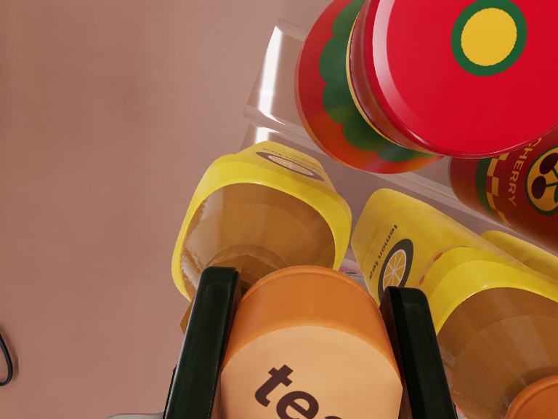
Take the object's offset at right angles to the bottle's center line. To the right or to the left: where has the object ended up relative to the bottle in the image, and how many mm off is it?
To the right, 15.9 mm

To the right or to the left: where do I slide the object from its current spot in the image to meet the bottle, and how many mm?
To the left, 15.9 mm

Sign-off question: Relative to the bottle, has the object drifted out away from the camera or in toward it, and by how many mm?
In toward the camera, 7.2 mm

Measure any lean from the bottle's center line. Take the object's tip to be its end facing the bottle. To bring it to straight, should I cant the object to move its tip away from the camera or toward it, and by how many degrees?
Tip away from the camera, 5°

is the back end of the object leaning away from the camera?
yes

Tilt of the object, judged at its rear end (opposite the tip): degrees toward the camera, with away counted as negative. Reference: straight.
-5°
